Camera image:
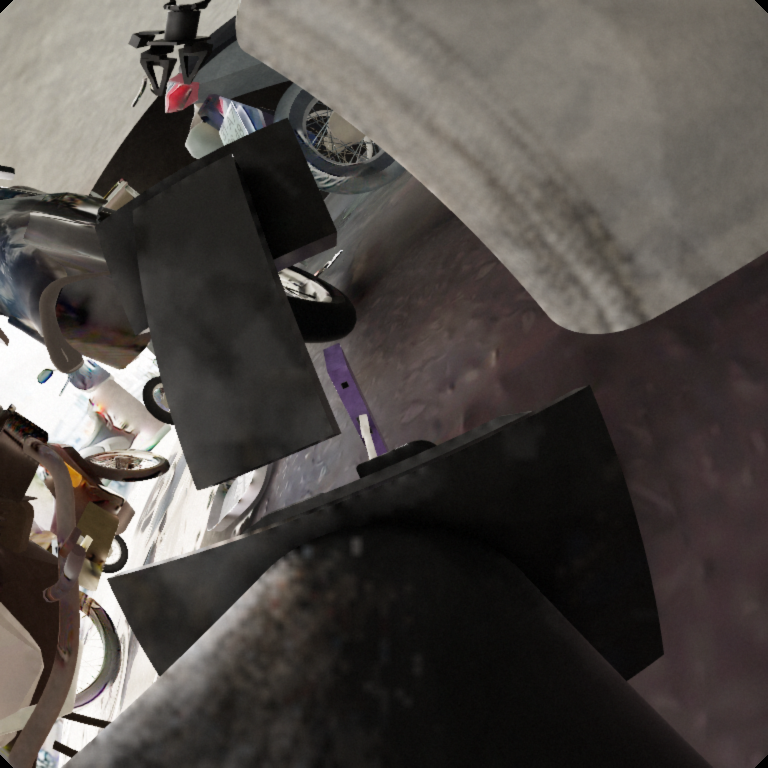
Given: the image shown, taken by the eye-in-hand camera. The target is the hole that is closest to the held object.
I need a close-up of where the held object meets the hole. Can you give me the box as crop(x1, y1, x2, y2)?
crop(310, 390, 410, 490)
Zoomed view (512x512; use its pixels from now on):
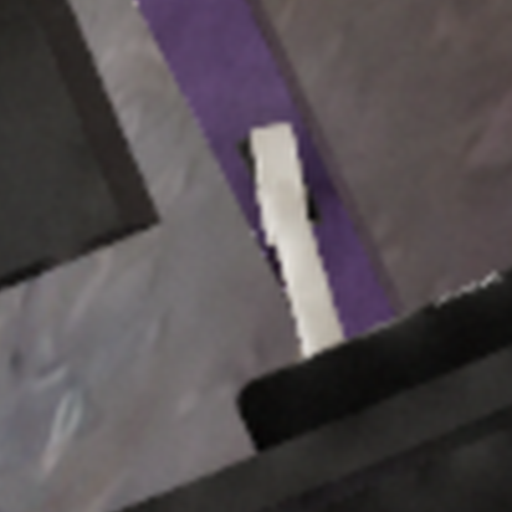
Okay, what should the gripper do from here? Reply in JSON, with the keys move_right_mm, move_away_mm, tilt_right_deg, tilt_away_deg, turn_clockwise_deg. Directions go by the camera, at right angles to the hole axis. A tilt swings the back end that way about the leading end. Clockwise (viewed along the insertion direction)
{"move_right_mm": 0.1, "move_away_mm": 4.5, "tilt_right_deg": 1, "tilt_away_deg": 8, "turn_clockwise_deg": -16}
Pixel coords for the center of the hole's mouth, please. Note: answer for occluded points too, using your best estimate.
(279, 182)
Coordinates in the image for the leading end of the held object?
(272, 159)
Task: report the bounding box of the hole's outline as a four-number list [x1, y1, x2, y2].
[238, 128, 320, 233]
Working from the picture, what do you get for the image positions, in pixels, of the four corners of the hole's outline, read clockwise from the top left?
(238, 145), (277, 128), (320, 216), (282, 233)
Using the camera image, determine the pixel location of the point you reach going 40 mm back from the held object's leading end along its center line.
(313, 309)
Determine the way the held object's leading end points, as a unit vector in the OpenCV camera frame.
[-0.17, -0.33, 0.93]
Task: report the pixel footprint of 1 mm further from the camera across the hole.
6.1
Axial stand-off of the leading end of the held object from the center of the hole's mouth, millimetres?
1.0 mm
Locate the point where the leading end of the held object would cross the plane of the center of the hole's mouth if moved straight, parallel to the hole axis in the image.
(270, 155)
